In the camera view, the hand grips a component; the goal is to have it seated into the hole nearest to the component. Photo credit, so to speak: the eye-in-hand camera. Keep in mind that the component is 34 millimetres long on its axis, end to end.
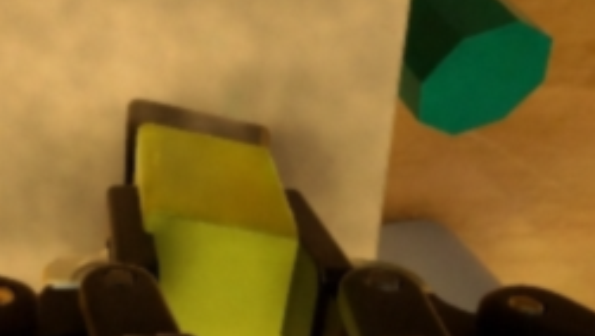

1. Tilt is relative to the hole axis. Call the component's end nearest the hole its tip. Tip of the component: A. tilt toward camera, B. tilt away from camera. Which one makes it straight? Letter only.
B
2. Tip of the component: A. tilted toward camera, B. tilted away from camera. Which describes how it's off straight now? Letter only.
A
